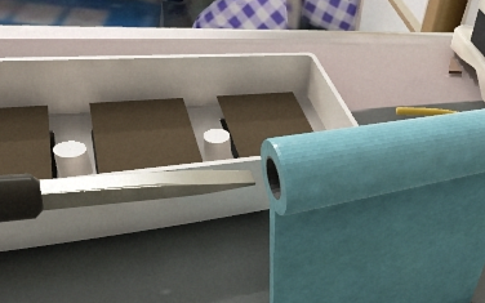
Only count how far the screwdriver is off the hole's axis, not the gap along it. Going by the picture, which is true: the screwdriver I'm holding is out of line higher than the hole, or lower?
higher

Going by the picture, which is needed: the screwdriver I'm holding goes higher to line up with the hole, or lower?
lower

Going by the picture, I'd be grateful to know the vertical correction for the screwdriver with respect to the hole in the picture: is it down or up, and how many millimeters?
Down, 0.6 mm

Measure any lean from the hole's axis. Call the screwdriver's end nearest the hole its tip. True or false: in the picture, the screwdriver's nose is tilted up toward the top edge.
False

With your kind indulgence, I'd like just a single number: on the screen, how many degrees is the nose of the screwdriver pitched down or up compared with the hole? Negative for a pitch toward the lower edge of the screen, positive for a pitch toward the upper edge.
-5°

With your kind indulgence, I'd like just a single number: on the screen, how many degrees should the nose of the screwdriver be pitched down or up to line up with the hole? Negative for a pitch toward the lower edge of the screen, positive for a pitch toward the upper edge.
+5°

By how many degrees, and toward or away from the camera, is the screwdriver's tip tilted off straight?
3 degrees, away from the camera.
